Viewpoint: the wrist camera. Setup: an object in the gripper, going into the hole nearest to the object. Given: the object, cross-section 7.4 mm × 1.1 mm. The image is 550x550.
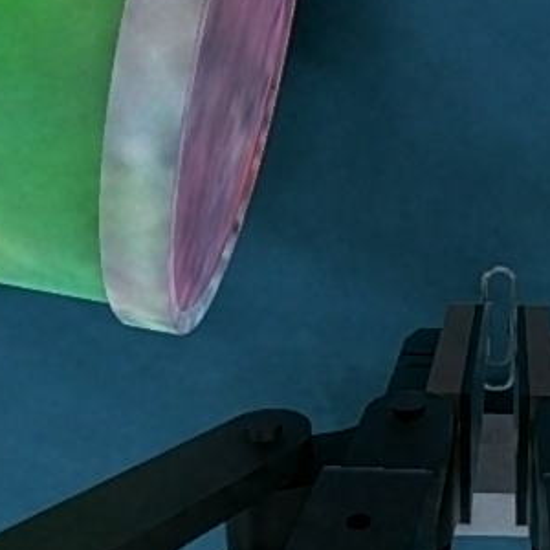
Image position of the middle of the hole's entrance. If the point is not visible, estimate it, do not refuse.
(474, 436)
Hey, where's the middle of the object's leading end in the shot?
(495, 389)
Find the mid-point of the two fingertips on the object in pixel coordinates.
(499, 367)
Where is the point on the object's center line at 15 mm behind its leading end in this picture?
(499, 326)
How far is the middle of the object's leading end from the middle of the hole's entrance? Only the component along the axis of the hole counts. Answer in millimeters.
24.6 mm
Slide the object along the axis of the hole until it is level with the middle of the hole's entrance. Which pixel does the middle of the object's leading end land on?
(483, 437)
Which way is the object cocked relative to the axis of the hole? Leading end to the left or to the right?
Right
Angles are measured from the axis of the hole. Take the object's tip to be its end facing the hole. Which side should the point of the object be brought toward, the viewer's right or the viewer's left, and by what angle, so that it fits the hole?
The viewer's left, 8.1°
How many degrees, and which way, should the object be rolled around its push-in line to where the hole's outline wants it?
5.0° counterclockwise.
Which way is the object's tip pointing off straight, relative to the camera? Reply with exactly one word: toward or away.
toward
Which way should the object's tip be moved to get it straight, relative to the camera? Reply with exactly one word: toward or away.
away
